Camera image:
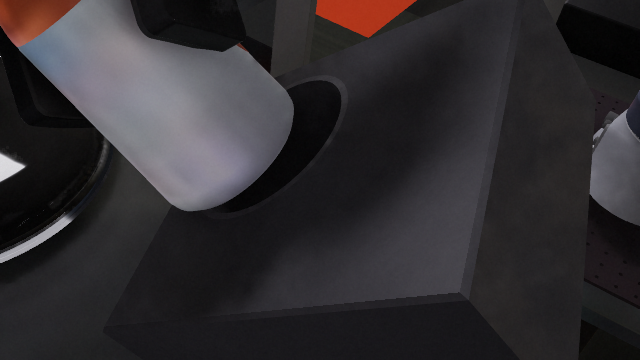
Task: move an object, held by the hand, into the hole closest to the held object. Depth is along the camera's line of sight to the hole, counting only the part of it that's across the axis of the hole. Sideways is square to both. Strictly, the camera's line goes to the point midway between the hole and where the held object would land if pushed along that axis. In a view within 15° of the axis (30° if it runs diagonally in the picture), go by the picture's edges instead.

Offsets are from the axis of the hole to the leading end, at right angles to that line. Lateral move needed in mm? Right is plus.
6.9 mm

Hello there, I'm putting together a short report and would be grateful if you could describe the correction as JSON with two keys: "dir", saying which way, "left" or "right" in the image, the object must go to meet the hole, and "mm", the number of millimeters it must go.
{"dir": "right", "mm": 6.9}
